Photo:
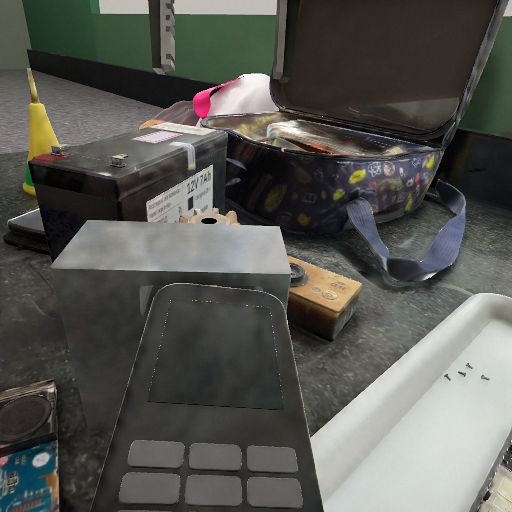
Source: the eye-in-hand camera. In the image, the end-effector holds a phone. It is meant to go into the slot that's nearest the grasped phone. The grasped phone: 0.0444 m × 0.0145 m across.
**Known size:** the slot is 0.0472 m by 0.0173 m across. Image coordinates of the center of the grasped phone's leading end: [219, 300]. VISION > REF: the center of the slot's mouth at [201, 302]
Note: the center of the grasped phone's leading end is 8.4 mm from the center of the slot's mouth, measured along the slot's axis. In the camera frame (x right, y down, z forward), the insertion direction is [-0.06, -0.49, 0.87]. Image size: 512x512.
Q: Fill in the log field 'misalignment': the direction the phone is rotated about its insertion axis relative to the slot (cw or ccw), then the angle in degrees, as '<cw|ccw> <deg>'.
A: cw 7
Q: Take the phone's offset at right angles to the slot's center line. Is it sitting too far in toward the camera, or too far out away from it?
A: Too far in toward the camera
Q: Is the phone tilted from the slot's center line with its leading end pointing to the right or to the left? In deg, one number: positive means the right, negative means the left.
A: 0
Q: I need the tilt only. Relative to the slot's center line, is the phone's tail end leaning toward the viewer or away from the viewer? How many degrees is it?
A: 0°
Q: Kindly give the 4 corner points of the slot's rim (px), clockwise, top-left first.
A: [137, 283], [263, 286], [260, 321], [141, 320]
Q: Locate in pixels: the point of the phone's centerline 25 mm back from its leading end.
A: [217, 350]
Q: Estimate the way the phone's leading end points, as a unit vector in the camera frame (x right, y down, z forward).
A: [-0.06, -0.49, 0.87]
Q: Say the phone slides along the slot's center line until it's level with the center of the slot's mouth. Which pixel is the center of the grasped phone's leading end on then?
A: [220, 287]
